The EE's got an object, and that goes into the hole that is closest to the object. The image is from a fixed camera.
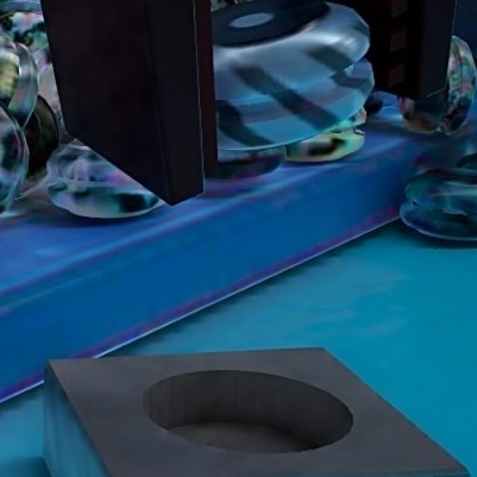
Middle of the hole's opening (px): (244,408)
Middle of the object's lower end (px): (266,124)
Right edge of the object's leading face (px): (363,110)
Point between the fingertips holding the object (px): (246,101)
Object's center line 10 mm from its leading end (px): (254,37)
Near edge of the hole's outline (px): (241,451)
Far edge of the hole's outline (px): (247,370)
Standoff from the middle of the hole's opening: 32.3 mm
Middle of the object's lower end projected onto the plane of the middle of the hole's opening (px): (245,394)
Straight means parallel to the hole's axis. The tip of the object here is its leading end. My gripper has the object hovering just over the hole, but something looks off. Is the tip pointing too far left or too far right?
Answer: Too far right.
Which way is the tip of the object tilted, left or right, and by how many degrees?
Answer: Right, 10.9 degrees
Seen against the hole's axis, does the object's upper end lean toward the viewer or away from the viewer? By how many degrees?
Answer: 11.0 deg toward
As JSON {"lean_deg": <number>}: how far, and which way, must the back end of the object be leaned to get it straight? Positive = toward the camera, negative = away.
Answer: {"lean_deg": -11.0}
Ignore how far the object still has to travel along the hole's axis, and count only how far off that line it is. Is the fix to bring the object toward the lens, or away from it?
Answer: Toward the lens, 4.2 mm.
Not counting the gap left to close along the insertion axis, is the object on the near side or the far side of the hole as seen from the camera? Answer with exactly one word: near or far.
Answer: far
